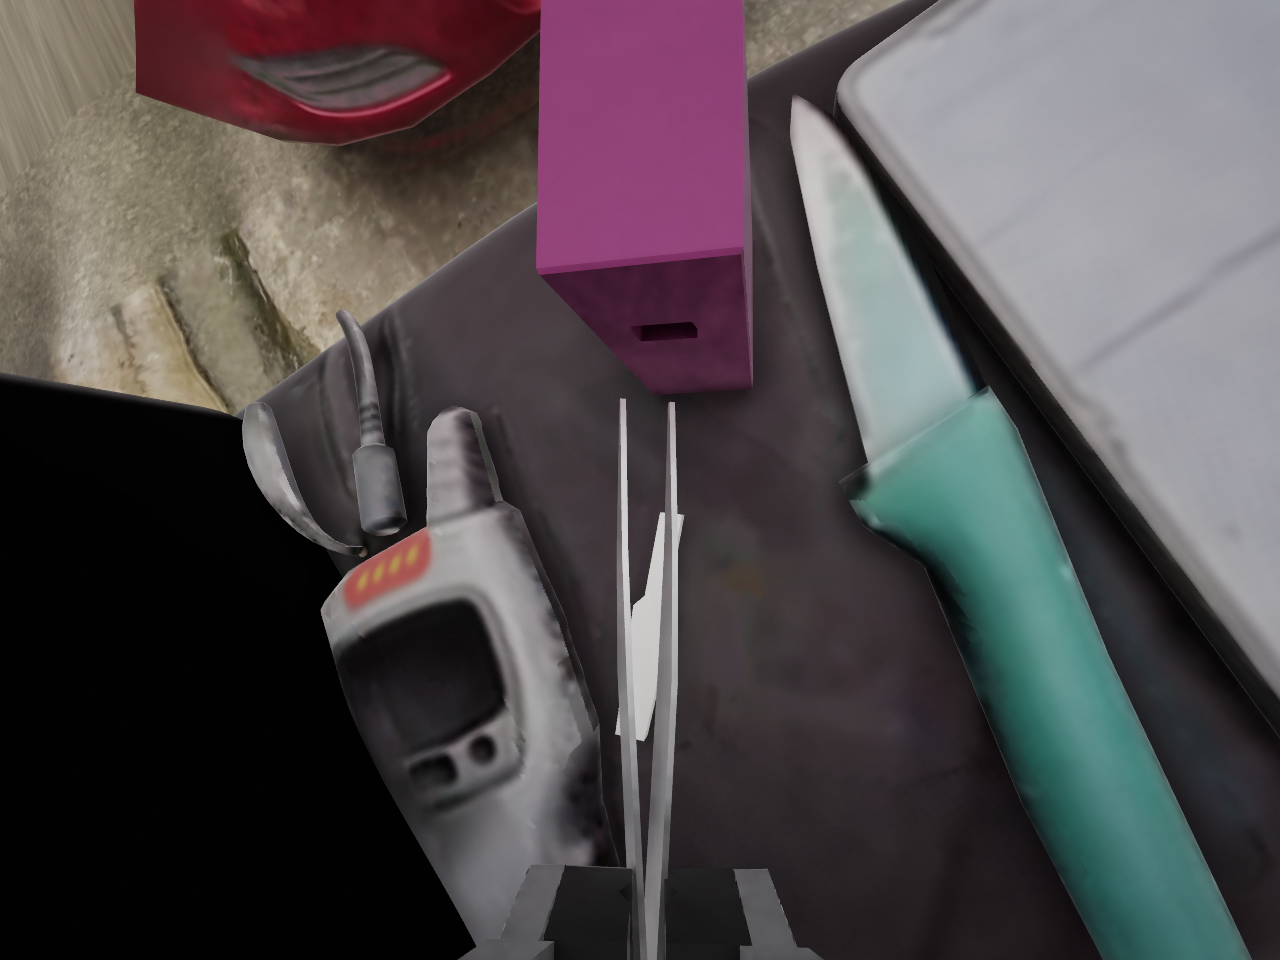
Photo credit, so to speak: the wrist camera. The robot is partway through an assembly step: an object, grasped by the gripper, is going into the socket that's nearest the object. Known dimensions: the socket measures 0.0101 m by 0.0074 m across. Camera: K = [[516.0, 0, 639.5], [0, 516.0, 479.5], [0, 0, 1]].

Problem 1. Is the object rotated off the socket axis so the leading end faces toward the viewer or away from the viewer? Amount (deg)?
Away, 6°

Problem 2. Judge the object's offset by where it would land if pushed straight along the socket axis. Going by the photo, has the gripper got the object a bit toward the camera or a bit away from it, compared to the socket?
A bit away from the camera, 1.9 mm.

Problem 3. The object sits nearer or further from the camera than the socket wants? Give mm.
Further, 1.9 mm.

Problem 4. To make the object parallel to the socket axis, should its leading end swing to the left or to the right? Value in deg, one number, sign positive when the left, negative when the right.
0

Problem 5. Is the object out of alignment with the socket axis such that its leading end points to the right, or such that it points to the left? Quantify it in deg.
0°

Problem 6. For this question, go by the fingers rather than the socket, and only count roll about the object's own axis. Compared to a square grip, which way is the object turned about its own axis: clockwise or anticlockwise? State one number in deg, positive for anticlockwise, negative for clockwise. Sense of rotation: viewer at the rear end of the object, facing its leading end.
-13

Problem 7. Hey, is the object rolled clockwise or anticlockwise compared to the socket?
Clockwise
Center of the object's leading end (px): (647, 401)
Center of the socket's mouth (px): (665, 332)
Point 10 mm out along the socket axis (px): (665, 395)
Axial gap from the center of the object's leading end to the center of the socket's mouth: 10.6 mm
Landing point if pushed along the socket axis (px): (647, 336)
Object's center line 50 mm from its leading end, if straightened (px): (645, 720)
